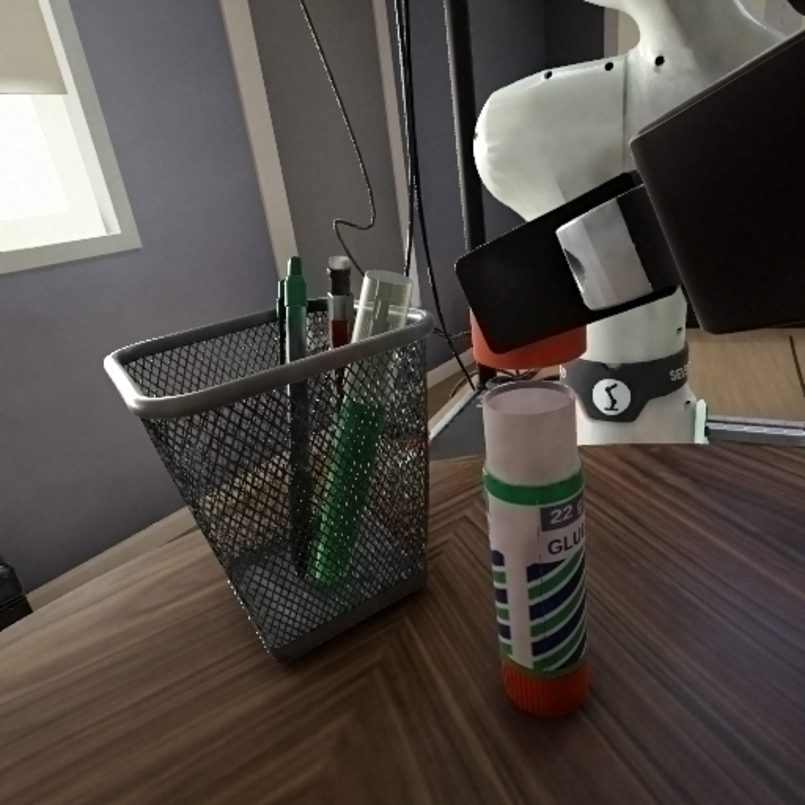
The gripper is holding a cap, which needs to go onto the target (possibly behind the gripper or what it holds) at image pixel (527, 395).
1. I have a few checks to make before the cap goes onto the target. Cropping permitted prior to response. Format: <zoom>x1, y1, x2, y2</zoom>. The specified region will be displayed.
<zoom>430, 290, 640, 500</zoom>
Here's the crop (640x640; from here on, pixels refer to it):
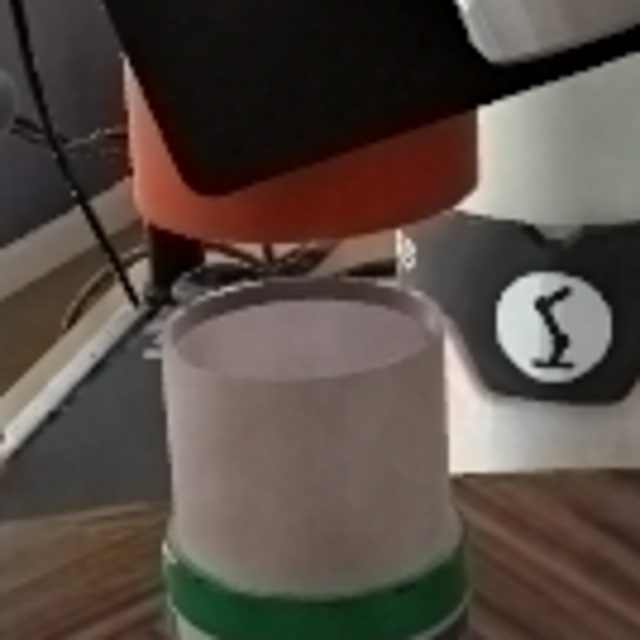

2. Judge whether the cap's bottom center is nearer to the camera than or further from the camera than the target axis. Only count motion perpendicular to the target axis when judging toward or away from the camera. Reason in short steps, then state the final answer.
Bottom at (304, 189), target at (299, 323)
Gap along the axis ≈ 12.9 mm
Pushed straight on, it lands at (312, 342)
Its miss has a component of 18.8 px nearer to the camera
Scale that way ≈ 4.55 px/mm
Offset = 18.8 / 4.55 = 4.1 mm
Answer: nearer

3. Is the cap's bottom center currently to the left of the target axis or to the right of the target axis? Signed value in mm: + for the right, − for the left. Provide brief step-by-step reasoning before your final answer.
Bottom at (304, 189), target at (299, 323)
Gap along the axis ≈ 12.9 mm
Pushed straight on, it lands at (312, 342)
Its miss has a component of 12.3 px to the right
Scale that way ≈ 12.44 px/mm
Offset = 12.3 / 12.44 = 1.0 mm
Answer: 1.0
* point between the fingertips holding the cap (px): (236, 3)
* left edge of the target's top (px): (158, 332)
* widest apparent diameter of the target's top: 284 px
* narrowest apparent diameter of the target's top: 103 px
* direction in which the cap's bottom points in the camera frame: [0.14, 0.92, 0.36]
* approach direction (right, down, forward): [0.14, 0.92, 0.36]
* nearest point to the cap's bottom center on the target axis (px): (290, 175)
